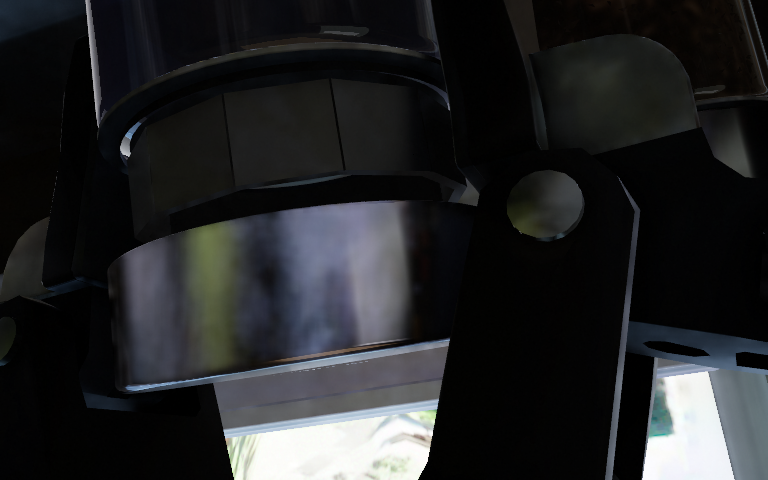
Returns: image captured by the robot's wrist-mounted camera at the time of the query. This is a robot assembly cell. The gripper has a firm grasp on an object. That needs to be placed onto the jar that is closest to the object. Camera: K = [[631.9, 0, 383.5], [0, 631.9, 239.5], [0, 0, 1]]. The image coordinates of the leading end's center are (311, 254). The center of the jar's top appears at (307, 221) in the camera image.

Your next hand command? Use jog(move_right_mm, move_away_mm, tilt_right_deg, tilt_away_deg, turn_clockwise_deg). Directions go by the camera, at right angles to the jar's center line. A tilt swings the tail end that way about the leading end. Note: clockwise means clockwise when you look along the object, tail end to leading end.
jog(0.1, 0.0, 1, 1, 0)
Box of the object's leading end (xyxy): [106, 199, 498, 290]
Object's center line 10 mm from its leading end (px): (322, 341)
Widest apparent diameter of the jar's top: 328 px
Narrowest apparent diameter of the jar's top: 75 px
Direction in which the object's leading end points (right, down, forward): [-0.15, -0.97, 0.19]
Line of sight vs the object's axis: 79 degrees
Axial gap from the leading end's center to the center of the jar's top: 3.9 mm
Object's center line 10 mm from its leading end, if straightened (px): (324, 340)
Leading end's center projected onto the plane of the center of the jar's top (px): (306, 222)
